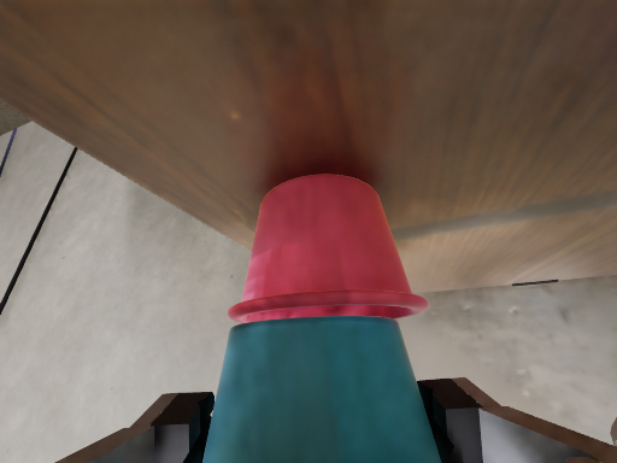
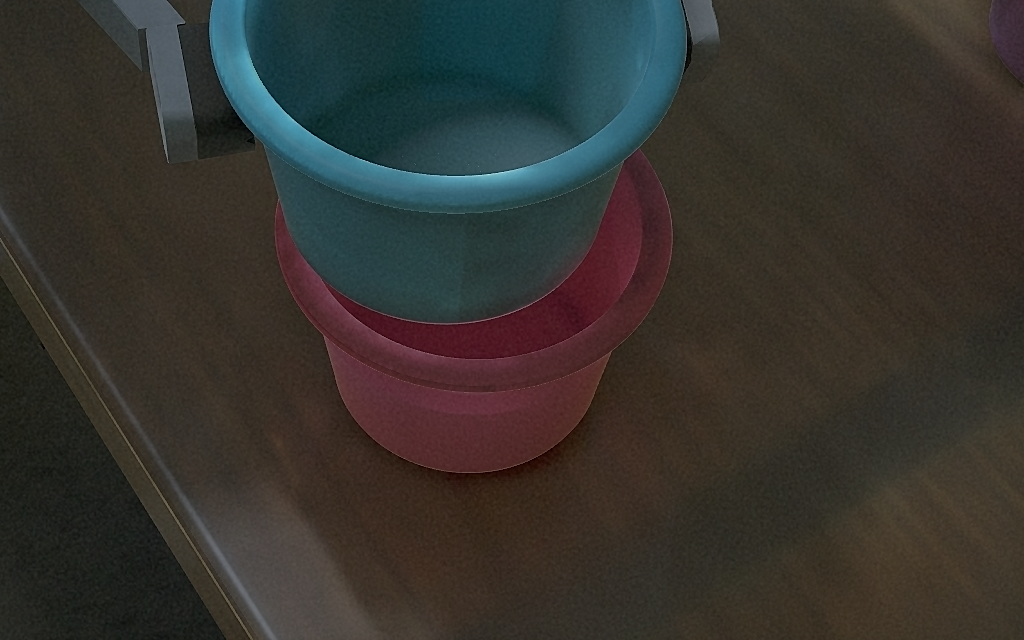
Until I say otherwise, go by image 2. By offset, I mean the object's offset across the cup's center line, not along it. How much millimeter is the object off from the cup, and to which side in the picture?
5.8 mm to the left
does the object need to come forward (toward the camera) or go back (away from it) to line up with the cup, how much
forward, 2.6 mm
